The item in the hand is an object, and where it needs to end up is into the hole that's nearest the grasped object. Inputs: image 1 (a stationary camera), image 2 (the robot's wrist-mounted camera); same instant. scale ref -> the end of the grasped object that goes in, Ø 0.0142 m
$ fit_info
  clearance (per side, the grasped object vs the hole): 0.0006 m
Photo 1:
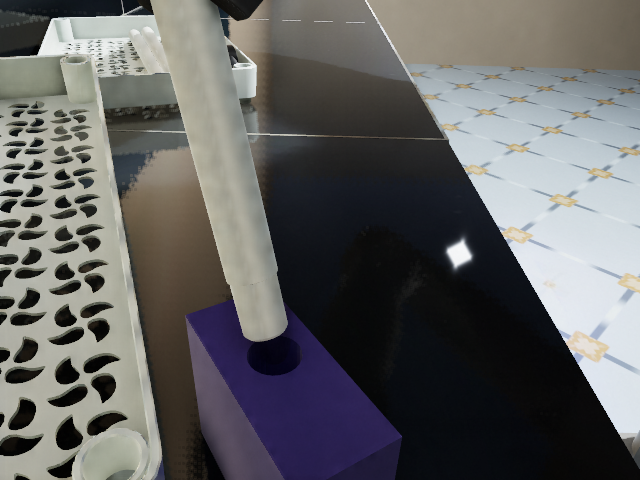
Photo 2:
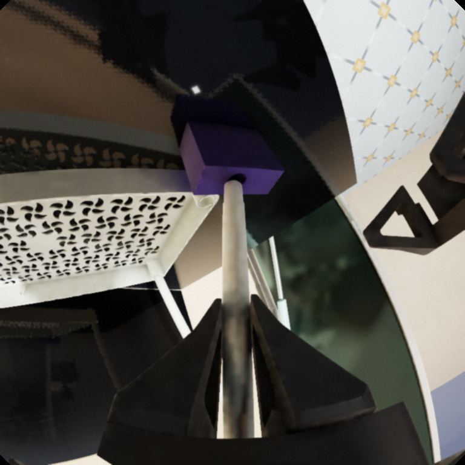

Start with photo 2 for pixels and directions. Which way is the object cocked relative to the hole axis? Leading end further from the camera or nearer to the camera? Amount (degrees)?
Further, 9 degrees
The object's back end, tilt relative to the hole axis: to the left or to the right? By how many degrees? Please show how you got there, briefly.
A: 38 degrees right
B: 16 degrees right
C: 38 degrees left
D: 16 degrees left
Leading end at (233, 185)
50 mm back along its center line: (234, 248)
If it were straight, that would be at (260, 246)
The difference has a component of 23.8 px to the left
At about 1.68 px/mm, that's 23.8 / 1.68 = 14.2 mm
Its back end leans asin(14.2 / 50) = 16° that way, so its leading end points to the right
Answer: D
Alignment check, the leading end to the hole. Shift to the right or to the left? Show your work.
Leading end at (233, 185), hole at (236, 180)
Gap along the axis ≈ 4.9 mm
Pushed straight in, it lands at (230, 180)
Its miss has a component of 5.2 px to the left
Scale that way ≈ 1.37 px/mm
Offset = 5.2 / 1.37 = 3.8 mm
Answer: Right
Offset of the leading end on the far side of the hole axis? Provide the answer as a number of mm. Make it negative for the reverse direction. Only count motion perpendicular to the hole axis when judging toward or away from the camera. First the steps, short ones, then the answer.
Photo 2: leading end at (233, 185), hole at (236, 180)
Photo 1: leading end at (266, 331), hole at (274, 354)
Let g be the gap along the axis, d the offset away from photo 2's camera, and s the offset to the right in photo 2
s ≈ -3.8 mm
In photo 2 it looks 2.0 mm out along the axis: 0.8 g + 0.6 d + 0.01 s = 2.0
In photo 1 it looks 6.5 mm out along the axis: 0.72 g - 0.64 d - 0.29 s = 6.5
Solving: g = 4.8 mm, d = -3.0 mm
Answer: -3.0
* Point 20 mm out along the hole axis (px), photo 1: (273, 298)
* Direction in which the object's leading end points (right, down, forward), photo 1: [0.19, 0.94, 0.30]
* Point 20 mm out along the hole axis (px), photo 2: (246, 201)
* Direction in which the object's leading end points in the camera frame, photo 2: [-0.02, -0.86, 0.52]
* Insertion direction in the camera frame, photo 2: [-0.33, -0.84, 0.43]
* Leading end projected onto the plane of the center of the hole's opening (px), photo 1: (266, 344)
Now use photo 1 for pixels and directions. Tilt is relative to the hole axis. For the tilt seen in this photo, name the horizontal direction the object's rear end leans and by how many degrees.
Left, 11°
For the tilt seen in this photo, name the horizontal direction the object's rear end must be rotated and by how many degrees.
Right, 11°
